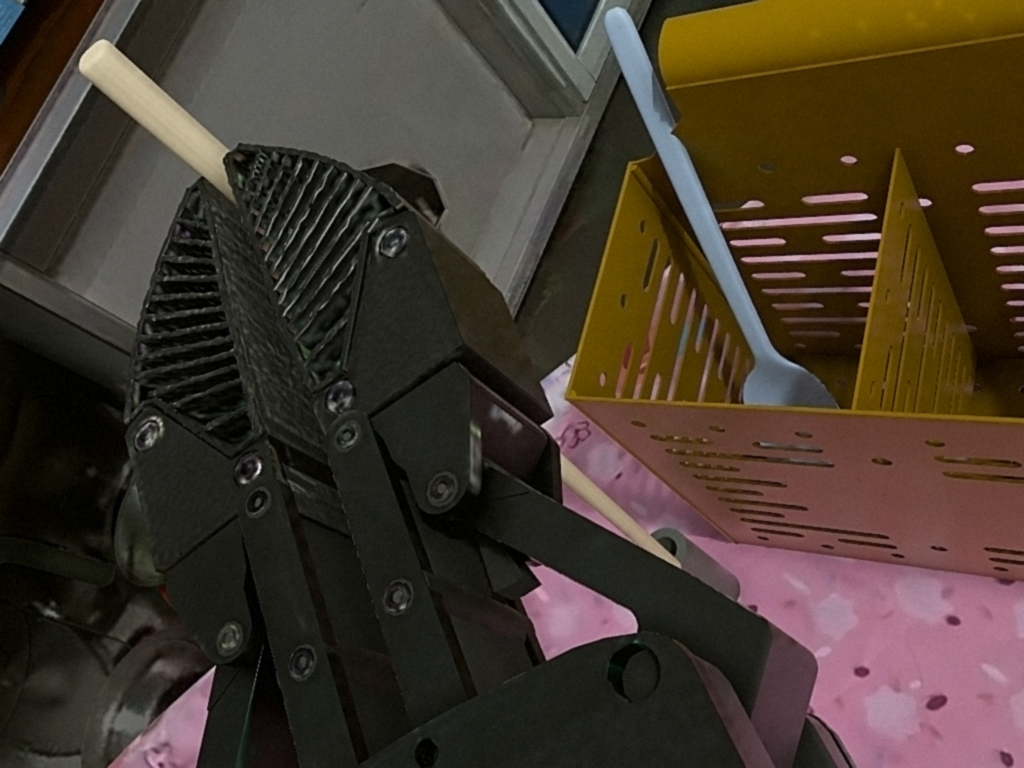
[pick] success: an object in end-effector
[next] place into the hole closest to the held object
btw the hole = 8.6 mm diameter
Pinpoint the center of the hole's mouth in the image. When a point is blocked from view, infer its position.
[664, 549]

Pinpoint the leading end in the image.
[676, 568]

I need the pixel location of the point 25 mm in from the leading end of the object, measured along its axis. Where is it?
[639, 536]

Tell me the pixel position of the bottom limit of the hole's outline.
[665, 562]

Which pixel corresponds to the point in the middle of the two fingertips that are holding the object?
[259, 201]

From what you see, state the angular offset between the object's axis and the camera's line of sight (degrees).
34

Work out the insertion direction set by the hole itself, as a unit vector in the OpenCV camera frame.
[0.51, 0.41, 0.75]

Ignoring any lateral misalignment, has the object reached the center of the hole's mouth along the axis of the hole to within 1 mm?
Yes

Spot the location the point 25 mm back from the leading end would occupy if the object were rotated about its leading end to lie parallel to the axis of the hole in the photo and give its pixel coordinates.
[643, 545]

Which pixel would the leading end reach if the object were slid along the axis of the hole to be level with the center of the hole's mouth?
[676, 569]

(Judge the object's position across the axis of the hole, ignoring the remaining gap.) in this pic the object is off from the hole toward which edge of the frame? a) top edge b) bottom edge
b

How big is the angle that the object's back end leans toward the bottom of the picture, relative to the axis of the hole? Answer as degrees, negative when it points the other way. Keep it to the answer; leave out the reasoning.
-7

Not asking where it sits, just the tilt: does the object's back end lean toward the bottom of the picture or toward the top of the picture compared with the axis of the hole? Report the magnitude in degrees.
7° up

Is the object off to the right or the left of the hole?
It's off to the right.

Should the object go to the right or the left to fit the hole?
It should go to the left.

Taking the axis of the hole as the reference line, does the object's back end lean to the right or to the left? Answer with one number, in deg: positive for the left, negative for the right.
2

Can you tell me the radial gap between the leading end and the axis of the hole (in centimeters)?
0.79
